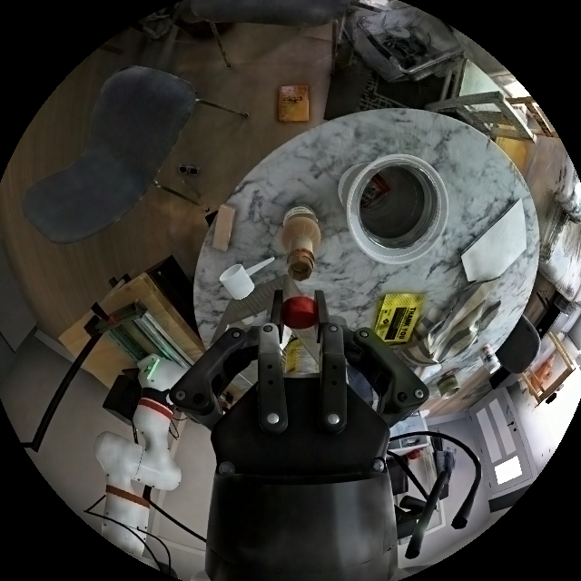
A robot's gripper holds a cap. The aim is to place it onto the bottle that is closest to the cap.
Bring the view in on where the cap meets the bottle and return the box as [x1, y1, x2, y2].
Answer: [250, 250, 350, 350]
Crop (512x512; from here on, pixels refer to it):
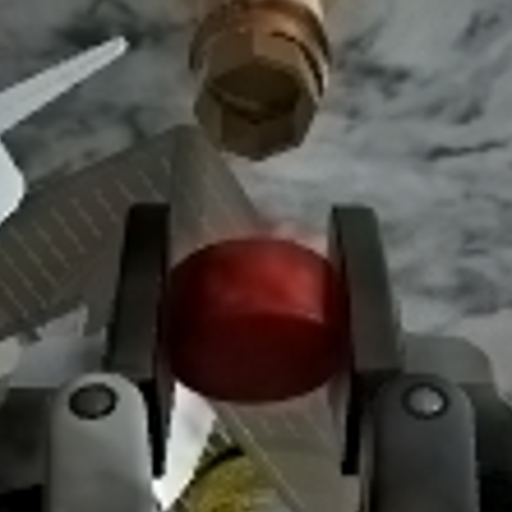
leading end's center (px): (251, 289)
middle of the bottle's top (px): (254, 109)
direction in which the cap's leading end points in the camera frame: [0.04, -0.75, 0.66]
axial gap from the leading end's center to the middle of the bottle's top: 3.6 cm
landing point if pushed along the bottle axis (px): (253, 155)
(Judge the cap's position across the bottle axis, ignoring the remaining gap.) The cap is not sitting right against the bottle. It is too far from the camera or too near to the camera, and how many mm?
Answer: Too far from the camera, by 9 mm.
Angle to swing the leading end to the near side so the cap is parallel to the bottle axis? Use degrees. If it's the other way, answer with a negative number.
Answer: -13
